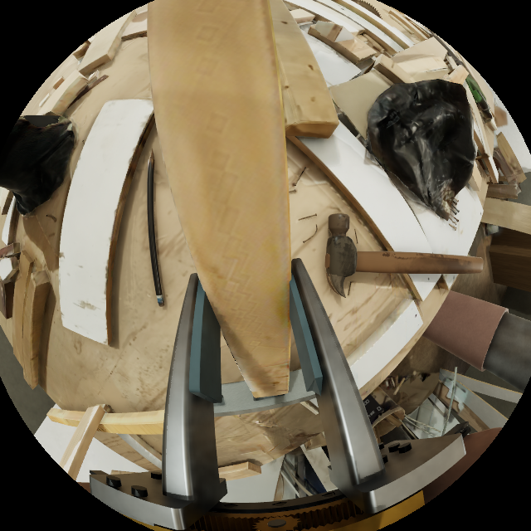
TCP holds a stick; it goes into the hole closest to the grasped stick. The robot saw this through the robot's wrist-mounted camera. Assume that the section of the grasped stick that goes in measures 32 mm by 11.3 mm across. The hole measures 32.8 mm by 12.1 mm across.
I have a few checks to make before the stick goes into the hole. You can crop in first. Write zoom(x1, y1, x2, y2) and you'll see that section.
zoom(230, 320, 330, 420)
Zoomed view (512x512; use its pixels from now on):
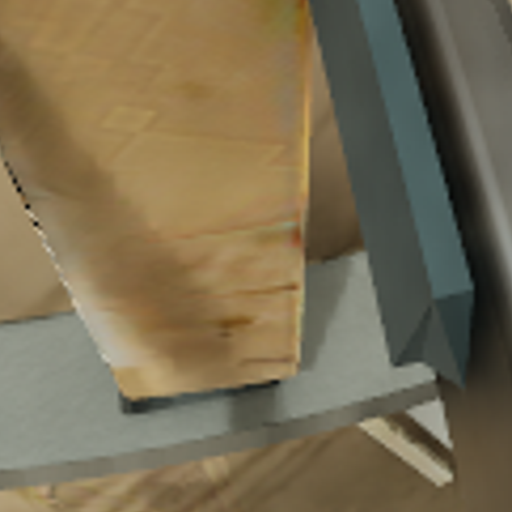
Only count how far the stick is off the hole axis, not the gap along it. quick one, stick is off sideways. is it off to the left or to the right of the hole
to the right
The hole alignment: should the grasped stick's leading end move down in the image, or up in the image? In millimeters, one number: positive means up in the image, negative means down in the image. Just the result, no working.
1.0
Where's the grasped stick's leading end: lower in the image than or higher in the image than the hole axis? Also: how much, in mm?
lower, 1.0 mm
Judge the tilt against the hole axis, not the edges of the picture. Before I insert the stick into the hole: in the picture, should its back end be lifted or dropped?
Dropped
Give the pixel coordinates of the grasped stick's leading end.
[208, 362]
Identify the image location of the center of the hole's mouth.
[196, 374]
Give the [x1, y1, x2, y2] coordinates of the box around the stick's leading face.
[125, 324, 298, 399]
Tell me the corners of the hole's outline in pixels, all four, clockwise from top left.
[111, 362], [268, 330], [281, 384], [121, 416]
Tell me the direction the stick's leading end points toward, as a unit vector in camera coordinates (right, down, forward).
[0.08, 0.78, 0.62]
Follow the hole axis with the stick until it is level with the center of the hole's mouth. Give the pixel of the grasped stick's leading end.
[214, 378]
